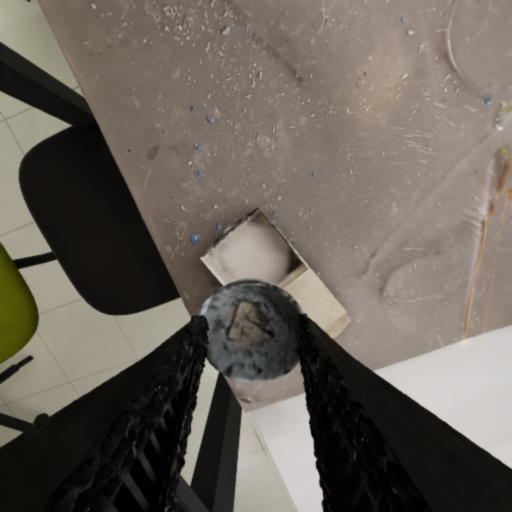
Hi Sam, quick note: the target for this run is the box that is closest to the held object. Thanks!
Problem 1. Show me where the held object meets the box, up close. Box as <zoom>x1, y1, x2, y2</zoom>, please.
<zoom>110, 140, 400, 430</zoom>
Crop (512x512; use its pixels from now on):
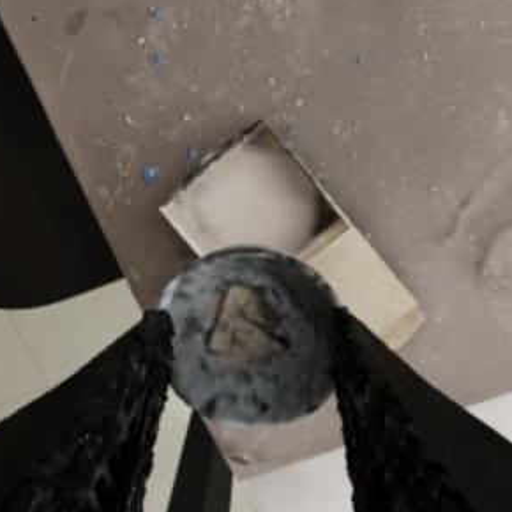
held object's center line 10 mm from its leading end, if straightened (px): (249, 340)
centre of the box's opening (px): (256, 219)
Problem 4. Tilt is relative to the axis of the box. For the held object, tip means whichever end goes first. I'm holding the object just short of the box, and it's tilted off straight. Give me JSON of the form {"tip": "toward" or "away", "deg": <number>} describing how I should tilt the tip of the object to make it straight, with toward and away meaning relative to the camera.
{"tip": "toward", "deg": 5}
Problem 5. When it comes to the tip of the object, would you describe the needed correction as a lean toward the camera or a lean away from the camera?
Toward
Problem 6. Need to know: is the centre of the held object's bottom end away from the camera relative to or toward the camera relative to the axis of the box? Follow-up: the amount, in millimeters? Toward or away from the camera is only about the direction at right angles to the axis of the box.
away, 23.2 mm
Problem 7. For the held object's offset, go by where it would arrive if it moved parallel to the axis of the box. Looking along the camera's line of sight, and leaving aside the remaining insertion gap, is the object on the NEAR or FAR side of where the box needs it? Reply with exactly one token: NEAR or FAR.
FAR
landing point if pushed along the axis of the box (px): (253, 277)
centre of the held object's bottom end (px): (250, 321)
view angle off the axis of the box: 14°
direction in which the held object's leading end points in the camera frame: [0.01, -0.10, 0.99]
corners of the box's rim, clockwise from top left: (161, 209), (263, 121), (351, 228), (249, 306)
